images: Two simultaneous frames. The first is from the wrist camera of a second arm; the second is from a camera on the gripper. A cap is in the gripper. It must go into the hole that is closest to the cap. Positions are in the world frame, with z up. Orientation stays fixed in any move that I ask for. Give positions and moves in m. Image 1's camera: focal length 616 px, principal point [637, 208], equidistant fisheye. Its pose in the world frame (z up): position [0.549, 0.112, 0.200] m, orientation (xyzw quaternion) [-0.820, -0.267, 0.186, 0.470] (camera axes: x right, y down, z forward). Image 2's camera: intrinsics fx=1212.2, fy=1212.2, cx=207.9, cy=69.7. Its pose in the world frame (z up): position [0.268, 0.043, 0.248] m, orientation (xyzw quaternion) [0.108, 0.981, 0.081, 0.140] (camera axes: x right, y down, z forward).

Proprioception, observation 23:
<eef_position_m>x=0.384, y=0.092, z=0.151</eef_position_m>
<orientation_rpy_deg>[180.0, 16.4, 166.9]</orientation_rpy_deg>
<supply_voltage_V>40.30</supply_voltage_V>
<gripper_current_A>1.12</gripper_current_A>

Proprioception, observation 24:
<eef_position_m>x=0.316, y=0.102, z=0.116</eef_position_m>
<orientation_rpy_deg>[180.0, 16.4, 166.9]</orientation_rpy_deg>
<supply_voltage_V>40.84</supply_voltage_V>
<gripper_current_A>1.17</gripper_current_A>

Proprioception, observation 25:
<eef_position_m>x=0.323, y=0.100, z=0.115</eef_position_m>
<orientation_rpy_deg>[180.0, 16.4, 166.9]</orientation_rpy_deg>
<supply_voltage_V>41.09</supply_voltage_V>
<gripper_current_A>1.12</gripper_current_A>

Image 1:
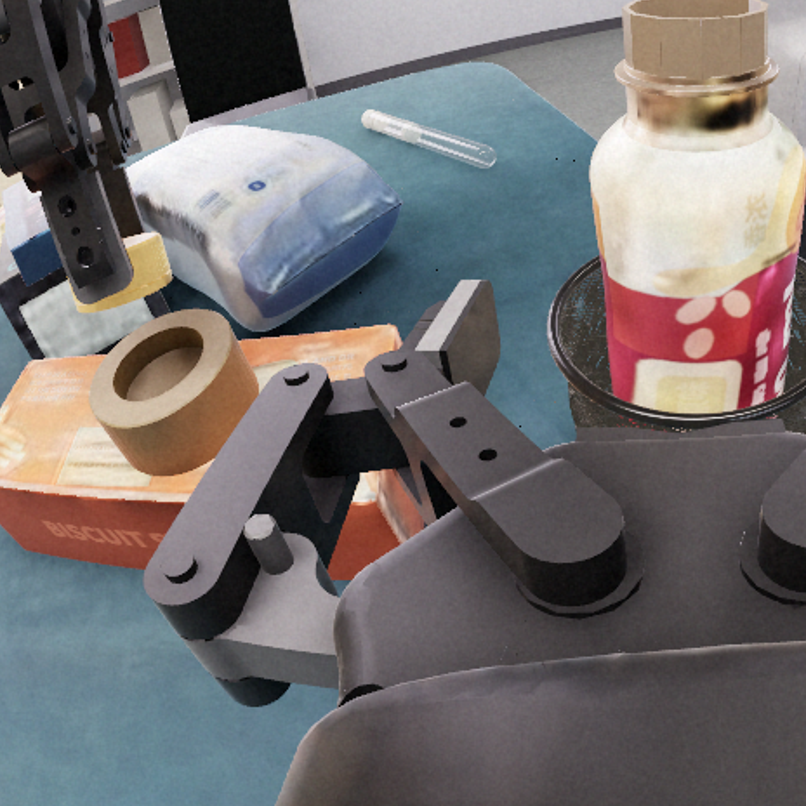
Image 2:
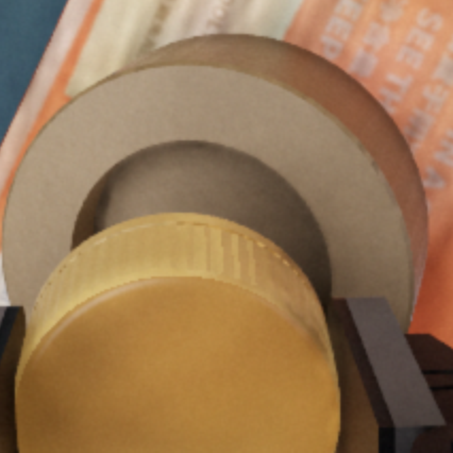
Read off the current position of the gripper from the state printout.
x=0.323, y=0.100, z=0.115
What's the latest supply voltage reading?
41.09 V
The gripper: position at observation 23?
x=0.384, y=0.092, z=0.151
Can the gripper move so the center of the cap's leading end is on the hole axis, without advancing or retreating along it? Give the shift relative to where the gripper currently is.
x=0.005, y=-0.001, z=0.000
